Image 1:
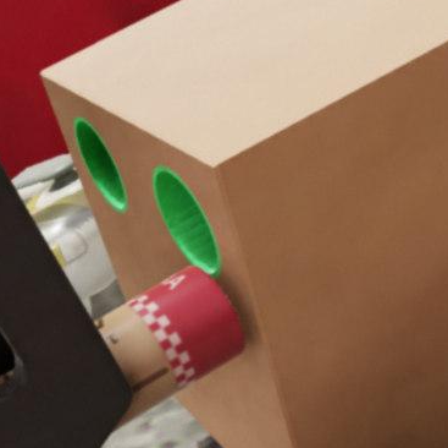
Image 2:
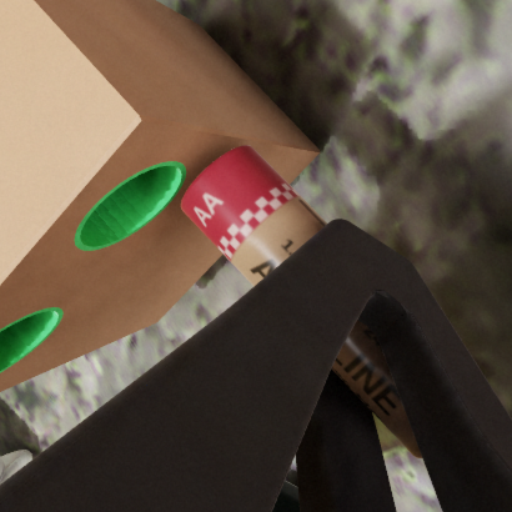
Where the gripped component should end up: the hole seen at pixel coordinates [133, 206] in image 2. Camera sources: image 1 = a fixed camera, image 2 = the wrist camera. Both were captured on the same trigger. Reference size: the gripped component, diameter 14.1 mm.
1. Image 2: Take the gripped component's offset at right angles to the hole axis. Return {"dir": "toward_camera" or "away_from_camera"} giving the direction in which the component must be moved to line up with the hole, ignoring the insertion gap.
{"dir": "toward_camera"}

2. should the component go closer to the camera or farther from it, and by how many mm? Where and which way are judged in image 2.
closer to the camera, 5 mm

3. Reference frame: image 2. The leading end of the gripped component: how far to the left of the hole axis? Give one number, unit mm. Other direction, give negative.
-11

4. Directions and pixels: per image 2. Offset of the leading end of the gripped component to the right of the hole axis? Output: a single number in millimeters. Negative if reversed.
11

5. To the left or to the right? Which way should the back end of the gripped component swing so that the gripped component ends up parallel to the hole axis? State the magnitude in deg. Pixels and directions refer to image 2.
left, 1 degree

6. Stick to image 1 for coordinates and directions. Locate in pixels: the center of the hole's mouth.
(185, 223)

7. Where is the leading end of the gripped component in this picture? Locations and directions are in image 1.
(223, 304)

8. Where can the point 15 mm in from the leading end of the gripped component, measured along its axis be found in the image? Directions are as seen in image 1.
(132, 359)

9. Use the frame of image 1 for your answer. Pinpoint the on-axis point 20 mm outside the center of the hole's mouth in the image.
(62, 290)

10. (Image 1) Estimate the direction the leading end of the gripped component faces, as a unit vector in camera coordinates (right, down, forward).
[0.86, -0.50, 0.12]

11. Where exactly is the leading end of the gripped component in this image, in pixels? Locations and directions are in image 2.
(211, 172)

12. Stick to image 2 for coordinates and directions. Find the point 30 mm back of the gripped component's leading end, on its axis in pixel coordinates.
(350, 316)

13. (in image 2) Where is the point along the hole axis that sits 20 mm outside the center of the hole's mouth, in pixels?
(229, 314)

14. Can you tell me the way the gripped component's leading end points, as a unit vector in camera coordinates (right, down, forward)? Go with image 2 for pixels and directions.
[-0.70, -0.71, 0.10]

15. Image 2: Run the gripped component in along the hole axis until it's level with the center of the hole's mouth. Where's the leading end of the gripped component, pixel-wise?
(206, 165)

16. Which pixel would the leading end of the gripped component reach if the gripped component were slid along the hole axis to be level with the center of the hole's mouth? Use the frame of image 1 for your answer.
(232, 300)

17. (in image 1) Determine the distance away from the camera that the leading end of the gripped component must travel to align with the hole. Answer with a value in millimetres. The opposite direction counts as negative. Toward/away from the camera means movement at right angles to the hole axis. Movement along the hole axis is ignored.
2

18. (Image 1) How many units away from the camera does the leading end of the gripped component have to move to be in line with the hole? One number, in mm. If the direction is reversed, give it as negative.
2
